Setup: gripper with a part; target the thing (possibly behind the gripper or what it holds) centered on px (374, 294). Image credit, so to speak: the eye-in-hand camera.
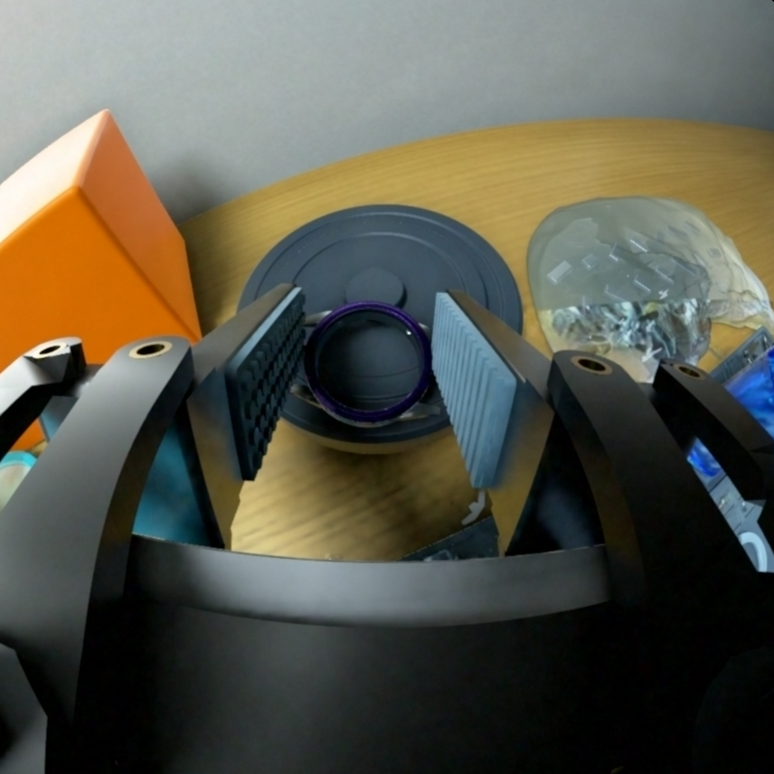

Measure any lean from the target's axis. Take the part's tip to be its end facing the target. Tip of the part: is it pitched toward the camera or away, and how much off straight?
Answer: Away, 10°
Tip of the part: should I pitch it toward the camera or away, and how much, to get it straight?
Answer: Toward, 10°
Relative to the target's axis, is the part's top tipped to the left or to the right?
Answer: Right
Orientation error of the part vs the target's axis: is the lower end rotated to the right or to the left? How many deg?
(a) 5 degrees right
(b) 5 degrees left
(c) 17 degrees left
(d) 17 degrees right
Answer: b
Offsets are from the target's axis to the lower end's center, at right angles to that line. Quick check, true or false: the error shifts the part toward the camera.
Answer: True
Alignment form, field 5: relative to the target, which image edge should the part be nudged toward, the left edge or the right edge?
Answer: Right edge
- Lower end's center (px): (368, 367)
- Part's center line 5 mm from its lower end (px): (368, 362)
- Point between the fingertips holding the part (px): (369, 325)
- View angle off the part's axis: 18 degrees
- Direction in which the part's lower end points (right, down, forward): [-0.03, 0.27, 0.96]
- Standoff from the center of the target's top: 6.3 mm
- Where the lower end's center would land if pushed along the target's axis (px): (370, 375)
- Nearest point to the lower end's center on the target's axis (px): (373, 283)
